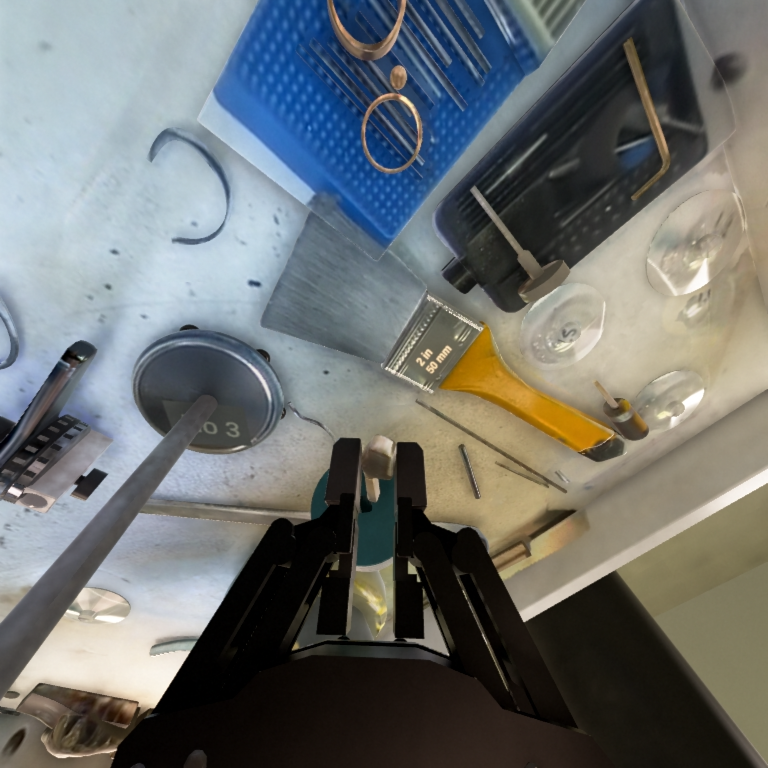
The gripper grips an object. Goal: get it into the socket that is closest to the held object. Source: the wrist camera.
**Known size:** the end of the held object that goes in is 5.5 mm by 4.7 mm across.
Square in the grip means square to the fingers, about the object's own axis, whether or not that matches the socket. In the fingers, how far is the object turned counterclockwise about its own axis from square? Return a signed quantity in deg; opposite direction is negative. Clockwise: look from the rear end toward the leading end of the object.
-16
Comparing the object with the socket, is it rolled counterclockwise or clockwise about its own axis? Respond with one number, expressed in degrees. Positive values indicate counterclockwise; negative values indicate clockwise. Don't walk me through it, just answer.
-24
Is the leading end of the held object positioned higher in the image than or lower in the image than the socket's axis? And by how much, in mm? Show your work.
Leading end at (373, 496), socket at (364, 503)
Gap along the axis ≈ 3.8 mm
Pushed straight in, it lands at (374, 498)
Its miss has a component of 5.6 px up in the image
Scale that way ≈ 2.18 px/mm
Offset = 5.6 / 2.18 = 2.6 mm
So: Higher, 2.6 mm
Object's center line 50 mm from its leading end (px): (369, 458)
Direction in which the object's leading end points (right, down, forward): [0.00, 0.56, 0.83]
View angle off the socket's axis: 14°
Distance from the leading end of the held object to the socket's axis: 5.2 mm
